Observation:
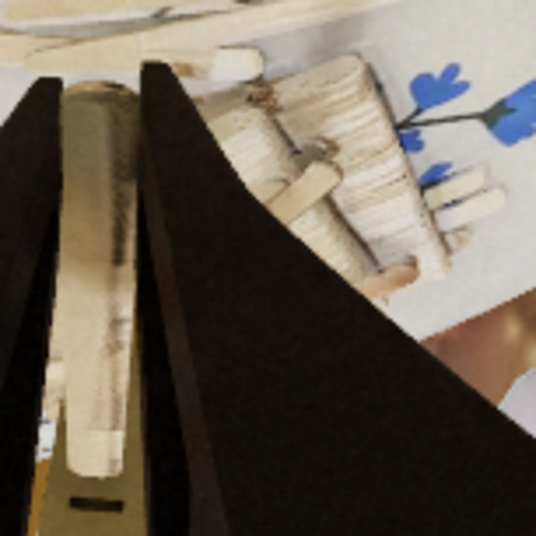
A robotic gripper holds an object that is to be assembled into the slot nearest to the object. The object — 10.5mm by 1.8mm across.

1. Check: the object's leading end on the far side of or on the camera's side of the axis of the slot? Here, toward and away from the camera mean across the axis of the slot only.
Camera's side
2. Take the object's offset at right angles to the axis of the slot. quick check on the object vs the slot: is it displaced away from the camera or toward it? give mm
toward the camera, 3 mm
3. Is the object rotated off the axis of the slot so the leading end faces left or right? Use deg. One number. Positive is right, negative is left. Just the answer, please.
-1
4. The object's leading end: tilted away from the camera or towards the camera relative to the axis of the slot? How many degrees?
9 deg away
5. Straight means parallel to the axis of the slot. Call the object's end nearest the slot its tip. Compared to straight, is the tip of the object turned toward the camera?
No
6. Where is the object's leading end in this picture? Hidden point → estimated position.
[94, 473]
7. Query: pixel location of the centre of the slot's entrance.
[96, 504]
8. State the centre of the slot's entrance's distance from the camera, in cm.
23.3 cm
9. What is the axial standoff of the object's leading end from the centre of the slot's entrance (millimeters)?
21
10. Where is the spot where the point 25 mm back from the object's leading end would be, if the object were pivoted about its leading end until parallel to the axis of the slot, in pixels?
[93, 412]
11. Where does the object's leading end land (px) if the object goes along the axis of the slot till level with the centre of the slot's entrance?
[96, 515]
